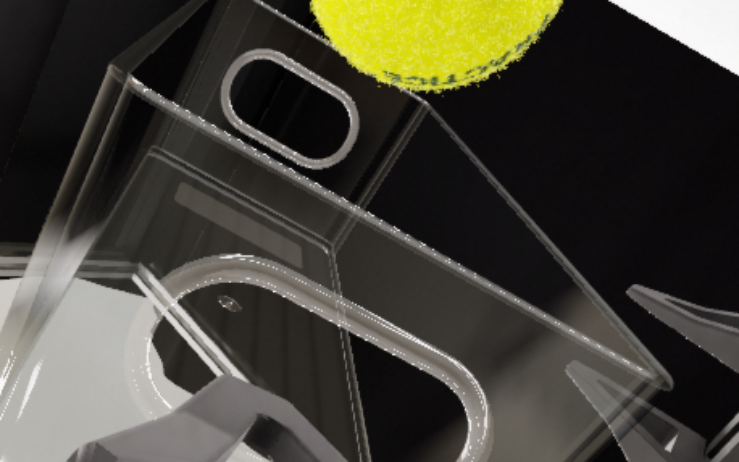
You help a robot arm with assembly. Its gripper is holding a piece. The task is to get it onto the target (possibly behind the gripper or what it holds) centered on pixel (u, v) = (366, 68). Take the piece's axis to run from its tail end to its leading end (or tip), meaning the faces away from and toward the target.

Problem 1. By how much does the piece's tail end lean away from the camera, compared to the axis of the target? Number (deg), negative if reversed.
-3.1
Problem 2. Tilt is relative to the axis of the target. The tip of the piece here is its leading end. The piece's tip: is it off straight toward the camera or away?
Away, by 3.1°.
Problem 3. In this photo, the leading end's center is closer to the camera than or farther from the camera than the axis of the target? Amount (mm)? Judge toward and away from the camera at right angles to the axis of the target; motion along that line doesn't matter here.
Unclear from this view: somewhere between 7.0 mm closer and 8.0 mm farther. A closer look or another angle would help.
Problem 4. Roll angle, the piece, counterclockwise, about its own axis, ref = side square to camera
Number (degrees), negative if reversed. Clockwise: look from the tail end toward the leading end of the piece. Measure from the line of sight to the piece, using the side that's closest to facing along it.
-8.6
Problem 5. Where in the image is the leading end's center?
(351, 93)
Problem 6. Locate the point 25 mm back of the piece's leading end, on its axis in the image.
(304, 174)
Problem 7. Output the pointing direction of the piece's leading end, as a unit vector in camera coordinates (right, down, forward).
[0.48, -0.77, -0.43]
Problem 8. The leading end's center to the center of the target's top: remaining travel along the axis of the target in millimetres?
7.4 mm
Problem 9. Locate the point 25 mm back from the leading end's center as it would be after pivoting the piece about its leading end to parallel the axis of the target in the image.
(305, 173)
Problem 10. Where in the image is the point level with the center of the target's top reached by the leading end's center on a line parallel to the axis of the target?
(366, 68)
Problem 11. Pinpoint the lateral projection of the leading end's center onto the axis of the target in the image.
(351, 93)
